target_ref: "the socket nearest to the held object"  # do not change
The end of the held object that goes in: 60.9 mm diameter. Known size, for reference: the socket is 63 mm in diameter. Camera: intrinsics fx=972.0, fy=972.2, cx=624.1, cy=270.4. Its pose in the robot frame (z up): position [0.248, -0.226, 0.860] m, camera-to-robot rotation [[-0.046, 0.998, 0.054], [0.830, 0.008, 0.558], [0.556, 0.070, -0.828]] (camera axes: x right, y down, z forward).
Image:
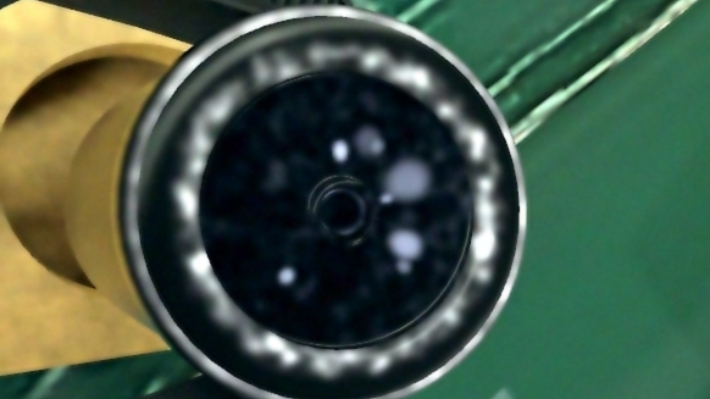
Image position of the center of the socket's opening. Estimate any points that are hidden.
(149, 174)

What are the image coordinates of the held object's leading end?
(211, 208)

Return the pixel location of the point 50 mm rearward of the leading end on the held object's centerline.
(266, 209)

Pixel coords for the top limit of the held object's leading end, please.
(206, 78)

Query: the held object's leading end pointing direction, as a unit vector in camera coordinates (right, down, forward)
[-0.57, -0.06, 0.82]

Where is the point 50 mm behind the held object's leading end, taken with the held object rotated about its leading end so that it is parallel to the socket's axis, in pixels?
(263, 213)

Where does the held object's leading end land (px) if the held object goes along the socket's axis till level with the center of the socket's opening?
(198, 207)

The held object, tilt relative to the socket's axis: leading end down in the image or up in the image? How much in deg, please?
Down, 1 deg

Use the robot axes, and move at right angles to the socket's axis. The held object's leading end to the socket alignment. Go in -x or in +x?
-x

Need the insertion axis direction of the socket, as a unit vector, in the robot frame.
[0.00, 0.00, -1.00]

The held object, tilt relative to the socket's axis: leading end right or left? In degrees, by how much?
Left, 1 deg

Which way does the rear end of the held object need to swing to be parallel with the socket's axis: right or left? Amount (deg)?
Left, 1 deg

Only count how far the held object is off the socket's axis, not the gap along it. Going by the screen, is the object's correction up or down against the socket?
The correction is up on the screen.

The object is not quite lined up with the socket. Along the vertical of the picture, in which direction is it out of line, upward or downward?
Downward

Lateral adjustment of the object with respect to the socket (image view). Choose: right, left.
Left

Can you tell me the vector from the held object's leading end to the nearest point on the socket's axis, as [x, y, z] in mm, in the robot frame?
[-7.5, -11.3, 0.0]
